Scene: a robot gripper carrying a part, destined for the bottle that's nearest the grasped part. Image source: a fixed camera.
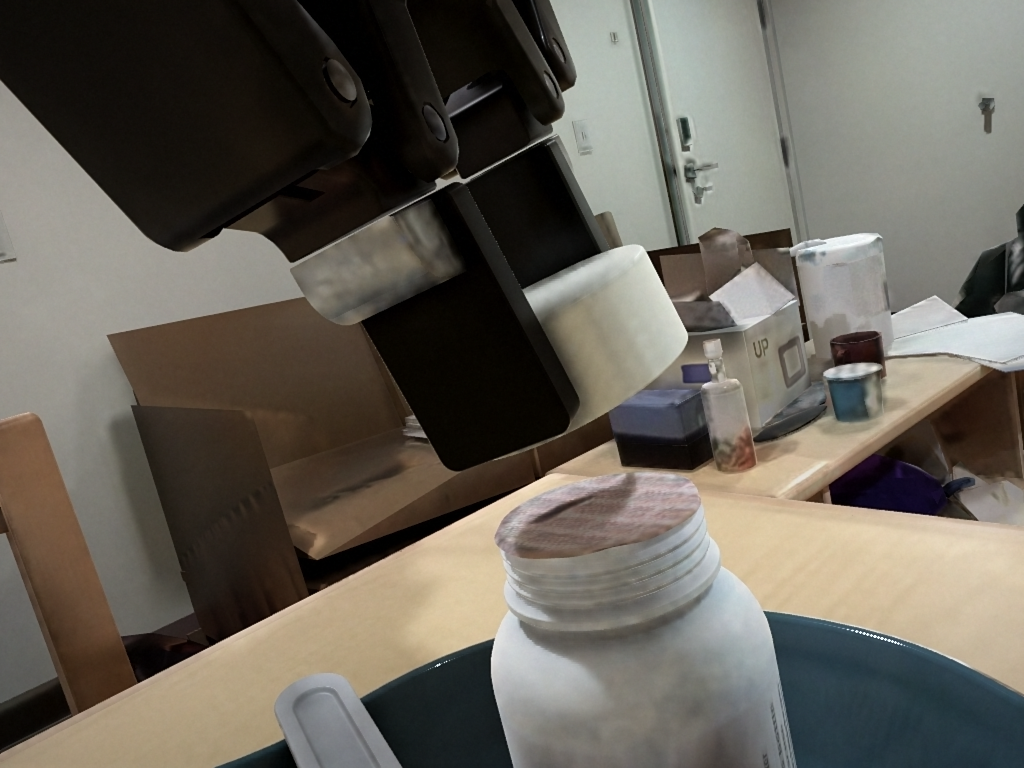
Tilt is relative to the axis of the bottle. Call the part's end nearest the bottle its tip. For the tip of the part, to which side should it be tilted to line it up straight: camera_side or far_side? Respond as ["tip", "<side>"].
["tip", "camera_side"]
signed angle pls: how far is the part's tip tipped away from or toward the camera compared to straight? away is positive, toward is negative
+2.3°
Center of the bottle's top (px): [597, 509]
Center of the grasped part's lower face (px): [569, 392]
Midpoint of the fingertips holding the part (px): [563, 390]
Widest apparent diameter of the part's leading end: 262 px
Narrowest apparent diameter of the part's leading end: 64 px
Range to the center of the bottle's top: 15.3 cm
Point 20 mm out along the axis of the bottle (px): [573, 400]
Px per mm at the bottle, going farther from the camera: 2.0
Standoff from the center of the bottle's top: 21.6 mm
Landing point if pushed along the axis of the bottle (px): [595, 510]
